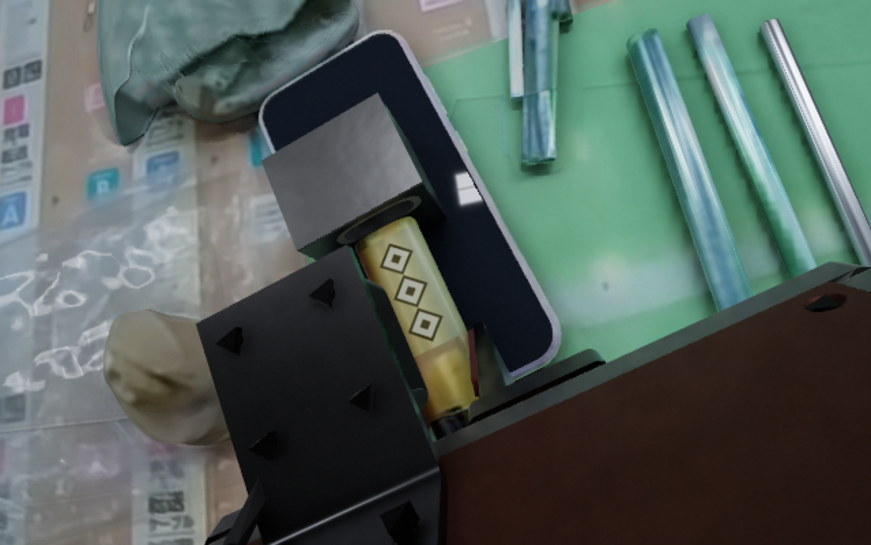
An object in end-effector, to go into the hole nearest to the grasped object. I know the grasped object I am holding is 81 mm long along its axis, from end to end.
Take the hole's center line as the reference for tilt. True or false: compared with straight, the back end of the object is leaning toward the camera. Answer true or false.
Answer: false

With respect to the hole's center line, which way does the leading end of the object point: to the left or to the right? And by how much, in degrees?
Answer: 0.6 deg right

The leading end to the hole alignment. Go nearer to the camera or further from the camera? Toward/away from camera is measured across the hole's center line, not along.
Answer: Nearer

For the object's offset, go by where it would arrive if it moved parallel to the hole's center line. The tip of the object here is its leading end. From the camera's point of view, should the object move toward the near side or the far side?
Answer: Toward the near side.
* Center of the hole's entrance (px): [379, 220]
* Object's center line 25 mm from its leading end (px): [411, 292]
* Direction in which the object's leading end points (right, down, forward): [-0.41, -0.88, 0.24]
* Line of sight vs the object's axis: 69.2 deg
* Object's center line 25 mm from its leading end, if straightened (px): [411, 291]
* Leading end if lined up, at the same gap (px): [381, 224]
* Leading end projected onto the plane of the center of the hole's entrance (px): [381, 226]
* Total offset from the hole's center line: 6 mm
